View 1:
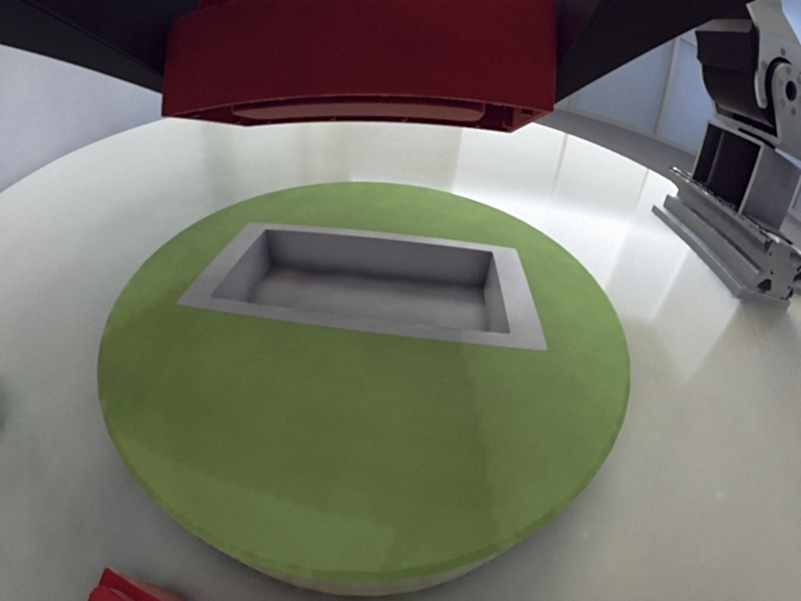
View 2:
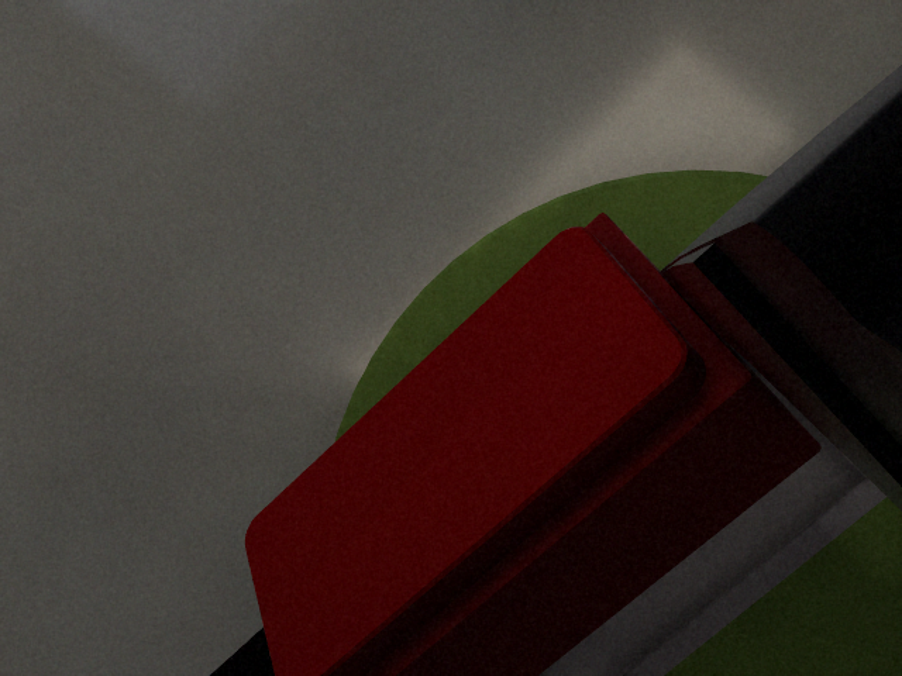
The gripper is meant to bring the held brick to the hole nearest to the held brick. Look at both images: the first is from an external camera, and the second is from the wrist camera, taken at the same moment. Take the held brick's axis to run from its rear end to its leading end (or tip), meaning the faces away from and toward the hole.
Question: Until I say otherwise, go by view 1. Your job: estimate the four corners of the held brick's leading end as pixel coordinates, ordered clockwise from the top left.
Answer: (159, 117), (554, 112), (511, 133), (246, 127)

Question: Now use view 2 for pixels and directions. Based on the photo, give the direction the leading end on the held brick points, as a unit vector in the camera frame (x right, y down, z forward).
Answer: [0.61, 0.44, 0.66]

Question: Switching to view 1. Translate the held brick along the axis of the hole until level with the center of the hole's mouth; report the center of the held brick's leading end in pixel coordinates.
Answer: (351, 273)

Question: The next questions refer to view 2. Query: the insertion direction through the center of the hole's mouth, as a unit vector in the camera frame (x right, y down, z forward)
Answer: [0.46, 0.27, 0.84]

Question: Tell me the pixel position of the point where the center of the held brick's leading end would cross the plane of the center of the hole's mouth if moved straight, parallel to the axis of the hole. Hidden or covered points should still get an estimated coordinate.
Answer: (631, 545)

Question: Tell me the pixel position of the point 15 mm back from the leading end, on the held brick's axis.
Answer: (479, 483)

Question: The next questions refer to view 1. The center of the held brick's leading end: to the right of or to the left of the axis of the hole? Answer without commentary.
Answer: Left

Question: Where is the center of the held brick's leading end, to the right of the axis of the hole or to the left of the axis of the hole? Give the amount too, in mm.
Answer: 3 mm left

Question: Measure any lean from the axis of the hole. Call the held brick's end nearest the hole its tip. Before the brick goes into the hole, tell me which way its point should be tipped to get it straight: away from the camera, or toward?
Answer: Away

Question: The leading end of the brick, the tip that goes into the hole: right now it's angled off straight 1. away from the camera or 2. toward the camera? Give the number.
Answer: 2

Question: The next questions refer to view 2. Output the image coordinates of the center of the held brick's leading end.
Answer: (548, 522)

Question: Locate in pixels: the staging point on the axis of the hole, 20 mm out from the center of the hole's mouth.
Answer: (595, 513)

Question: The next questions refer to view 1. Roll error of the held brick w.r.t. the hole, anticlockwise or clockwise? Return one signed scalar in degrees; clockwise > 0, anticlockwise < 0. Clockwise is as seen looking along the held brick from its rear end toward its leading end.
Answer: 2

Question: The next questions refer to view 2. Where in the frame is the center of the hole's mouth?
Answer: (635, 527)

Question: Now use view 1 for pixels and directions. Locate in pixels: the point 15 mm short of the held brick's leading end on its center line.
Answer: (358, 37)

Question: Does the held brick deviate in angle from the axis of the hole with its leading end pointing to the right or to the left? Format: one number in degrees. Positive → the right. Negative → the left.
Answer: -2

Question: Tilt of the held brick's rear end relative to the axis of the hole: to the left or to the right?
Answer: Right

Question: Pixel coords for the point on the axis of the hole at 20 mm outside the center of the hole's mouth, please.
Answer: (364, 188)

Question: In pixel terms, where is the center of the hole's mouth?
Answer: (363, 270)

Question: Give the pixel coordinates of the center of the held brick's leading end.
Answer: (352, 111)

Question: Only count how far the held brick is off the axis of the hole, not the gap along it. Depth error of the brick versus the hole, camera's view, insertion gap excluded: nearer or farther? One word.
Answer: nearer

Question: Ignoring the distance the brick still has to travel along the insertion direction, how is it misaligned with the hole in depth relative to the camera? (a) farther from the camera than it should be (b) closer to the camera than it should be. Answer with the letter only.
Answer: b

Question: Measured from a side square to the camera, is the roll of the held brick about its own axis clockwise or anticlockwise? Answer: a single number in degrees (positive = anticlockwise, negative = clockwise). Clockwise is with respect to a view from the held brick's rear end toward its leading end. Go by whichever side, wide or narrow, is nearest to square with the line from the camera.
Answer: -15
